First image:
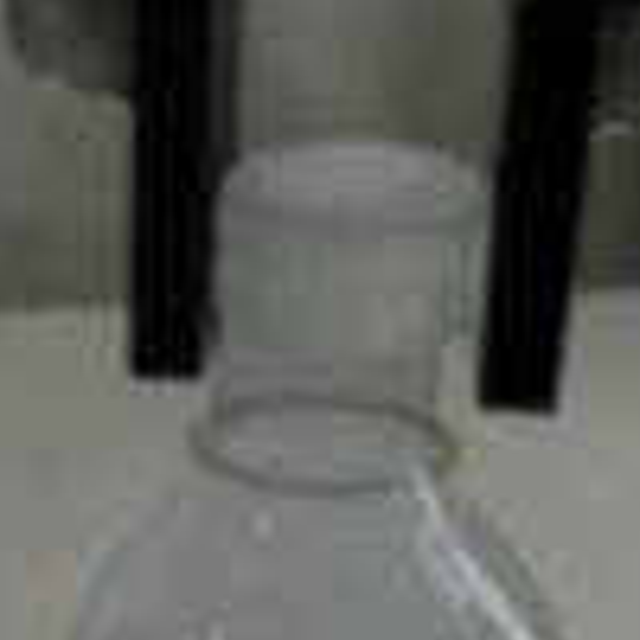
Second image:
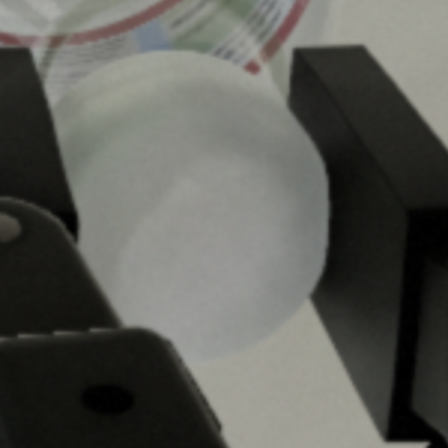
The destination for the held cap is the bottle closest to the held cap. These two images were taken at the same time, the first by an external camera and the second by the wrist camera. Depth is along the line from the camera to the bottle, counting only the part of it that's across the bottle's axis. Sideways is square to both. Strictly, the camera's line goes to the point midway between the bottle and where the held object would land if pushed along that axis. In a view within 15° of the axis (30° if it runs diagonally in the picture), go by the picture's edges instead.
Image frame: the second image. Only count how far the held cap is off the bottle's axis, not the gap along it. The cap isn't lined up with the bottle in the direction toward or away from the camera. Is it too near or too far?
Too far
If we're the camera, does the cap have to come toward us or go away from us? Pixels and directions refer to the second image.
toward us
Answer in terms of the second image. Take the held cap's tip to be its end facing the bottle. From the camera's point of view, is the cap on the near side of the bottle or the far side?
The far side.
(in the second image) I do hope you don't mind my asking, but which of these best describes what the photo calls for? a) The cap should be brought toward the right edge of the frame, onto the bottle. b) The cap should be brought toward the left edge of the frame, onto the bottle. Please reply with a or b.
a
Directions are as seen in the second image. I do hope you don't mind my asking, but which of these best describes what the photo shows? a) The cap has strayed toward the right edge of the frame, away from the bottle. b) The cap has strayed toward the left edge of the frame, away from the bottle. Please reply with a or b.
b
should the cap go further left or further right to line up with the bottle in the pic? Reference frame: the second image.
further right
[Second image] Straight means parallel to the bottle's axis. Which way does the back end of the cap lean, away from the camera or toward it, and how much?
Toward the camera, 10 degrees.
